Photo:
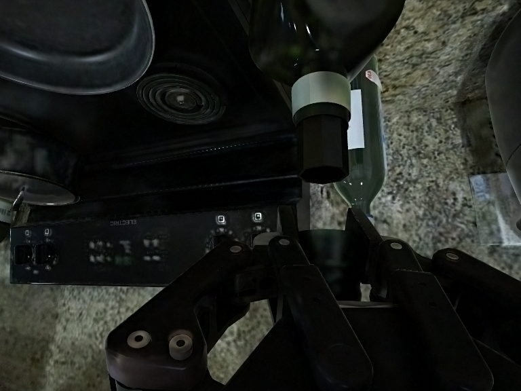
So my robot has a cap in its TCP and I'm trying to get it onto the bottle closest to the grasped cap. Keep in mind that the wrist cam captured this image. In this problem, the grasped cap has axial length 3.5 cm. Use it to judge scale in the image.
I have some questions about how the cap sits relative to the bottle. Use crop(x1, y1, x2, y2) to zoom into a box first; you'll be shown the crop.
crop(230, 120, 390, 280)
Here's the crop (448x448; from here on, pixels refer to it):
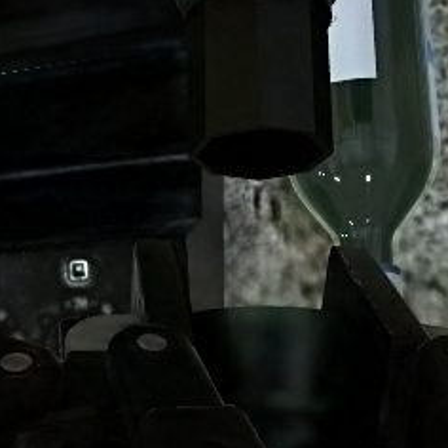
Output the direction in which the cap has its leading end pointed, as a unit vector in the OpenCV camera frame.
[0.03, -0.95, 0.32]
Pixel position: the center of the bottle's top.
(259, 154)
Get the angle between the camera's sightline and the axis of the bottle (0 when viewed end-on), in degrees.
68°
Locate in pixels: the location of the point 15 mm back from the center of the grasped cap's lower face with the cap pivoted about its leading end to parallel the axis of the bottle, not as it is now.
(265, 416)
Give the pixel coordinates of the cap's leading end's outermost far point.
(263, 342)
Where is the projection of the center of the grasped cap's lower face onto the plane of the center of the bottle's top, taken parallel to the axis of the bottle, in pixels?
(259, 158)
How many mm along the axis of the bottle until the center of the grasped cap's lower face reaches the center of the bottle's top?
30.3 mm
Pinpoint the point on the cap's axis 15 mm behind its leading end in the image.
(265, 416)
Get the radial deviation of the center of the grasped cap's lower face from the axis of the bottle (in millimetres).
1.7 mm
